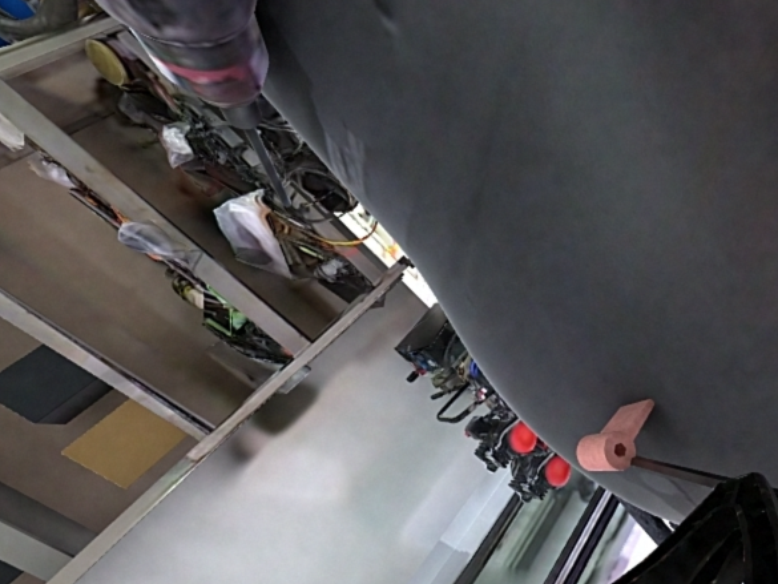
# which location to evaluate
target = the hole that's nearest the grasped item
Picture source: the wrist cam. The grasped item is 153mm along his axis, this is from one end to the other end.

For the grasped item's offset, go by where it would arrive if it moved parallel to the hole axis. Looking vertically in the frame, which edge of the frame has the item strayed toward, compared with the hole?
The bottom edge
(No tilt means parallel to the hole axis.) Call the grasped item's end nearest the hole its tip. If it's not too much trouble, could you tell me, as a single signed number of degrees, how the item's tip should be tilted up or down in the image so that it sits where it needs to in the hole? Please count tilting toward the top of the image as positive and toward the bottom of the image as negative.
-7°
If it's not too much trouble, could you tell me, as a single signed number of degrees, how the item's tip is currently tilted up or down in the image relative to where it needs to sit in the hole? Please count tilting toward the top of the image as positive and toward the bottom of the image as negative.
+7°
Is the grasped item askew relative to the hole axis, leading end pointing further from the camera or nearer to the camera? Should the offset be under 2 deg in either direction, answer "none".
Further
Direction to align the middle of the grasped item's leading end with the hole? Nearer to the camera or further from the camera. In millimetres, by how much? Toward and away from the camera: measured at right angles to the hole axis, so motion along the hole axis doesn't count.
Nearer, 6.4 mm
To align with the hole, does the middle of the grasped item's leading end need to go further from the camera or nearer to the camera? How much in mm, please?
Nearer, 6.4 mm
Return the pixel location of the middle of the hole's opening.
[620, 450]
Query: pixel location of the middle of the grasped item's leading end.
[635, 462]
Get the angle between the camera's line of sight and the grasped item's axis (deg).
25 deg
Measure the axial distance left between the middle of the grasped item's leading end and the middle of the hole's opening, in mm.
1.7 mm
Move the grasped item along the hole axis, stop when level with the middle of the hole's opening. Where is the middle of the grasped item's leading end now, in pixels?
[633, 462]
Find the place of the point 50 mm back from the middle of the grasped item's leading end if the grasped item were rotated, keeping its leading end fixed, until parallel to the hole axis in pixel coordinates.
[726, 458]
